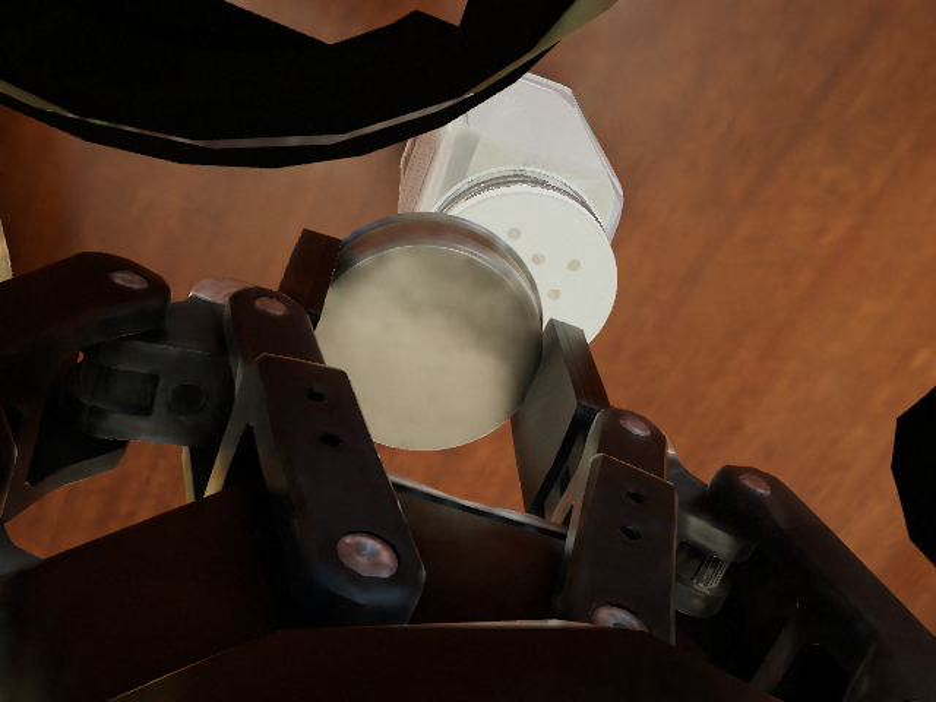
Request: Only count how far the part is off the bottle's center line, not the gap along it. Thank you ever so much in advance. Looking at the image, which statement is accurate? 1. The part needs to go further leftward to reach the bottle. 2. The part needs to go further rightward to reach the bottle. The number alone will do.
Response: 2
